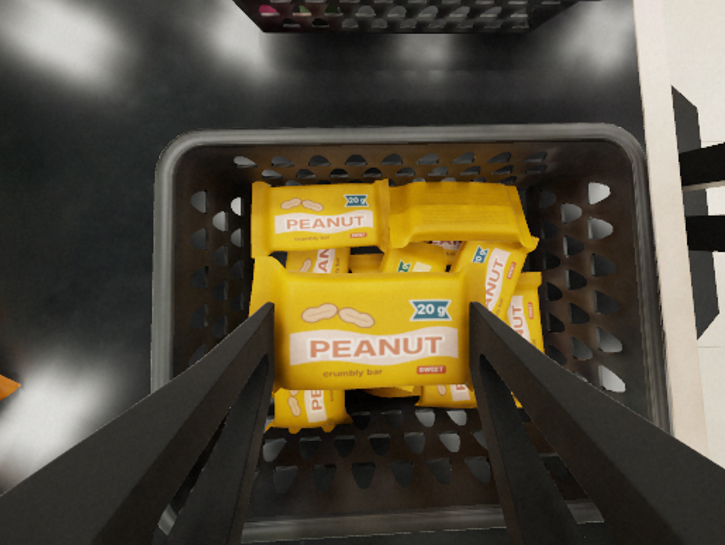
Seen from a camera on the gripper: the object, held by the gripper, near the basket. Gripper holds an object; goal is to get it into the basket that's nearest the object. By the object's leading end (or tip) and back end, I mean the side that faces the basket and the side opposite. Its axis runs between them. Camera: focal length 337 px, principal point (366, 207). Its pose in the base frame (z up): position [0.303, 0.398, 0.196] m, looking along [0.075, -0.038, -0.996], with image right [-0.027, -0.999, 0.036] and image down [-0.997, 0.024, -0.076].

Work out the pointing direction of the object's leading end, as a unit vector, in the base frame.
[0.12, 0.01, -0.99]

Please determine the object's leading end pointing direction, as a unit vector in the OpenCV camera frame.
[-0.05, -0.04, 1.00]

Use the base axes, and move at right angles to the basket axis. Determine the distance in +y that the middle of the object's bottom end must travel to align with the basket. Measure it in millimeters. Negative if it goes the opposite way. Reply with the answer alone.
-17

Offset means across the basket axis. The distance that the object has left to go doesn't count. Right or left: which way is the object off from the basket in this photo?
It's off to the left.

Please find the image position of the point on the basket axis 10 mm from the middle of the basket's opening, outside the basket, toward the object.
(418, 328)

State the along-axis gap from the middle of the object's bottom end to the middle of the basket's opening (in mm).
20

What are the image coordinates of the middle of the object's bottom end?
(371, 321)

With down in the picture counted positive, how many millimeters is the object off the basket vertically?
-5 mm

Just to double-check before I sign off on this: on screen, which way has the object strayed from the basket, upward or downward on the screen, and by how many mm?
Upward, 5 mm

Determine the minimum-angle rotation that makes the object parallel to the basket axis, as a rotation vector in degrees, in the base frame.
[-1, 7, 0]

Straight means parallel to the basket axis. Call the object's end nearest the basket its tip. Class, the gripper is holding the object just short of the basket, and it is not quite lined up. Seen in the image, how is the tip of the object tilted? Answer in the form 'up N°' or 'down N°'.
up 6.8°

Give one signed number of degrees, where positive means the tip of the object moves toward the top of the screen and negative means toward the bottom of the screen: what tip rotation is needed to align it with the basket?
-6.8

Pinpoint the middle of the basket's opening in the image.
(413, 321)

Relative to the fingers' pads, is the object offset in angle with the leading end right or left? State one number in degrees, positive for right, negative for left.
-2.5
